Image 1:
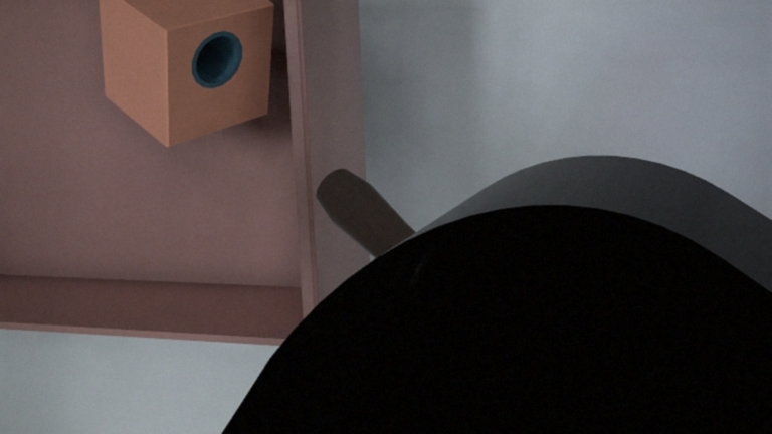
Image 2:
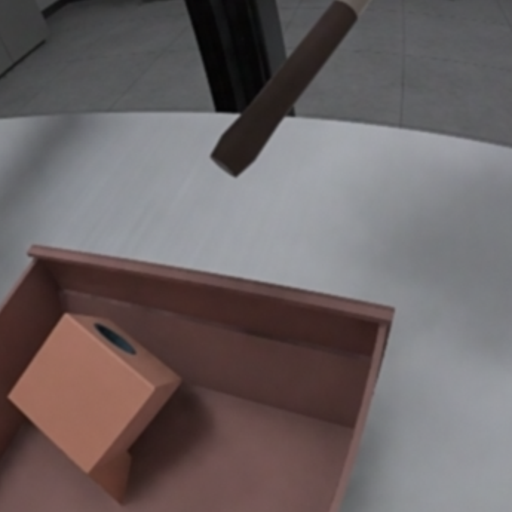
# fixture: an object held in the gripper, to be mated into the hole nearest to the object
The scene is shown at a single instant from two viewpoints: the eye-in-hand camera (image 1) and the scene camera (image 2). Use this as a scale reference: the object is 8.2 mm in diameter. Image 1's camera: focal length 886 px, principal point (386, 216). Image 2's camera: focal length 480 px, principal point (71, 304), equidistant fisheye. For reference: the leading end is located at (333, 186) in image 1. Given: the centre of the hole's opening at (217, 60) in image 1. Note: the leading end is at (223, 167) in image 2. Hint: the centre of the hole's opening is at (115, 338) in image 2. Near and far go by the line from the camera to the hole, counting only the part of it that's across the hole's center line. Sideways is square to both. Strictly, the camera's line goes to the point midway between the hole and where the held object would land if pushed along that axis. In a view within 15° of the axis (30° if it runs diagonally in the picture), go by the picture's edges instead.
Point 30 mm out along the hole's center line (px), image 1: (322, 133)
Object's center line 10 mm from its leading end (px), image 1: (374, 224)
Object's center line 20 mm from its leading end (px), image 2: (281, 93)
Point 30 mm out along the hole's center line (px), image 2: (195, 225)
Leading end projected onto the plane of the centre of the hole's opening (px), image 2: (102, 339)
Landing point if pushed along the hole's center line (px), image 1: (180, 72)
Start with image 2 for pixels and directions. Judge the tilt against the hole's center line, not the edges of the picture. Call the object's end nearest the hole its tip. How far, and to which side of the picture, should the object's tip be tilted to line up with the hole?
4° to the right
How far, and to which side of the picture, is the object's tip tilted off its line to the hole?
4° to the left
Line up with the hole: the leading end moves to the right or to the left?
Right
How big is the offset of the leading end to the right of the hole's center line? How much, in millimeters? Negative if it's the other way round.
-2
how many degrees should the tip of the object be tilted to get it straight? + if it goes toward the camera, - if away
+4°
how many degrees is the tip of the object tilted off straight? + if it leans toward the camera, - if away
-4°
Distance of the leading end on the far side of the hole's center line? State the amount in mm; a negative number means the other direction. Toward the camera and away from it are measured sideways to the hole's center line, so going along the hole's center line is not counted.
-8
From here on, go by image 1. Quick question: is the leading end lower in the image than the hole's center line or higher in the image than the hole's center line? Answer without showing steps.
Lower
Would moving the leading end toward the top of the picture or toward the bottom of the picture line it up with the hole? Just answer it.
Up
